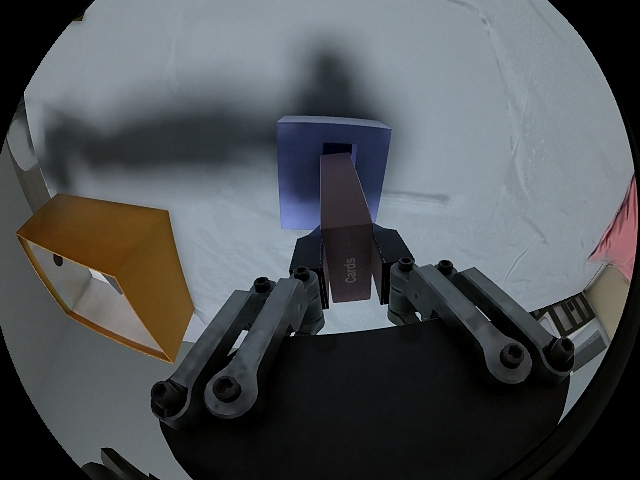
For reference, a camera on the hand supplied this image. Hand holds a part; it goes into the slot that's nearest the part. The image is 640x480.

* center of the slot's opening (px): (337, 178)
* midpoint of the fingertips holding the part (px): (343, 224)
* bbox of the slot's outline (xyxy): [320, 142, 357, 210]
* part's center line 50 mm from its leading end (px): (343, 223)
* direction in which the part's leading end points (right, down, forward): [0.00, -0.65, 0.76]
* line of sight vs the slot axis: 23°
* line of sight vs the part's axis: 27°
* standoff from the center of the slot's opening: 3.6 mm
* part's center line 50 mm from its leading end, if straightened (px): (343, 219)
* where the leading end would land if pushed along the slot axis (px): (337, 183)
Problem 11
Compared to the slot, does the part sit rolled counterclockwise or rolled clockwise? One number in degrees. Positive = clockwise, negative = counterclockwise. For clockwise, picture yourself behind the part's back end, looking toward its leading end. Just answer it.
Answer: -10
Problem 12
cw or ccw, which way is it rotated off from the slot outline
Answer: ccw
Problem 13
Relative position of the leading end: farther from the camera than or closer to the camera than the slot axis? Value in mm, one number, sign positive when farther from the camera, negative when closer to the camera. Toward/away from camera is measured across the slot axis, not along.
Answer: 4.6
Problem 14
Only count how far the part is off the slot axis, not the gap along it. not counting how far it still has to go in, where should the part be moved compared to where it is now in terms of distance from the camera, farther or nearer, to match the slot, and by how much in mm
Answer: nearer, 4.6 mm
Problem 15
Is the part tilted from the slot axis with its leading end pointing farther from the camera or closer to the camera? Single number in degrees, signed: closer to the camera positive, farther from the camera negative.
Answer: 3
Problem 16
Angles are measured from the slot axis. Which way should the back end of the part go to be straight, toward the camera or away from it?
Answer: Toward the camera, by 3°.
